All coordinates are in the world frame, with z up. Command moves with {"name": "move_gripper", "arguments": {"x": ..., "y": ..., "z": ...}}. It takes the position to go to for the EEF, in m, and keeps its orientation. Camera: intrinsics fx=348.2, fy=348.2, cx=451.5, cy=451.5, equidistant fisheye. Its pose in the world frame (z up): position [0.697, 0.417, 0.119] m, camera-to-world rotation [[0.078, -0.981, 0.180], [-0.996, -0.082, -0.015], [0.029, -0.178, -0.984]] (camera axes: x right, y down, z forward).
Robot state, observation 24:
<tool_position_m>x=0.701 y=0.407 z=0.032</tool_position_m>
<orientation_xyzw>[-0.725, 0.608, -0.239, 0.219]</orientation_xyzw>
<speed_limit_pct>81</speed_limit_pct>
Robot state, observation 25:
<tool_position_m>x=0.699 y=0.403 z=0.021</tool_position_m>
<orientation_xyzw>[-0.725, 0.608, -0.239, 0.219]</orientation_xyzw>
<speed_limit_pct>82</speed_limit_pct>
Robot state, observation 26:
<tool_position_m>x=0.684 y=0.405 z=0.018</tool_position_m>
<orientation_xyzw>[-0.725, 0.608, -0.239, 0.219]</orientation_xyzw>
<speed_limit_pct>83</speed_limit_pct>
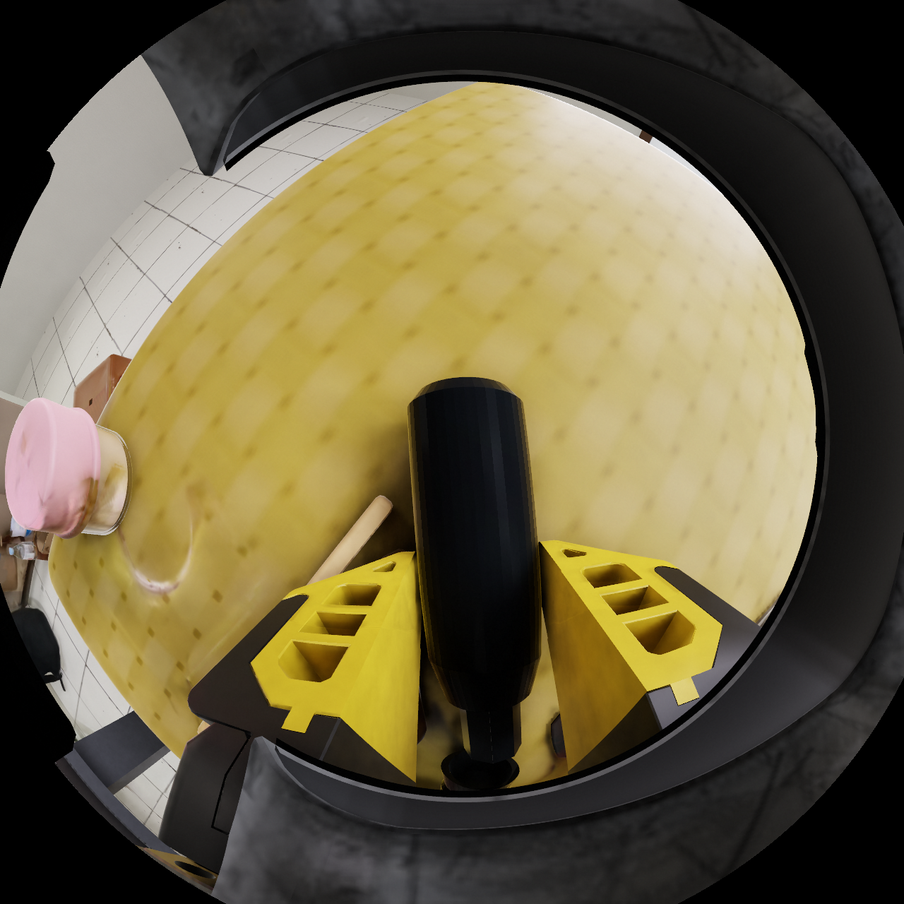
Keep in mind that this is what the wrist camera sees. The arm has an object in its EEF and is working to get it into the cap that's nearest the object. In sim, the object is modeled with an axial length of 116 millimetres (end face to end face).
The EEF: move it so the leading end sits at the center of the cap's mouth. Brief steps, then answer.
Now at x=0.684 y=0.405 z=0.018
Move by x=-0.009 y=0.003 z=0.002
x: 0.684 - 0.009 = 0.675
y: 0.405 + 0.003 = 0.408
z: 0.018 + 0.002 = 0.020
=> {"name": "move_gripper", "arguments": {"x": 0.675, "y": 0.408, "z": 0.020}}
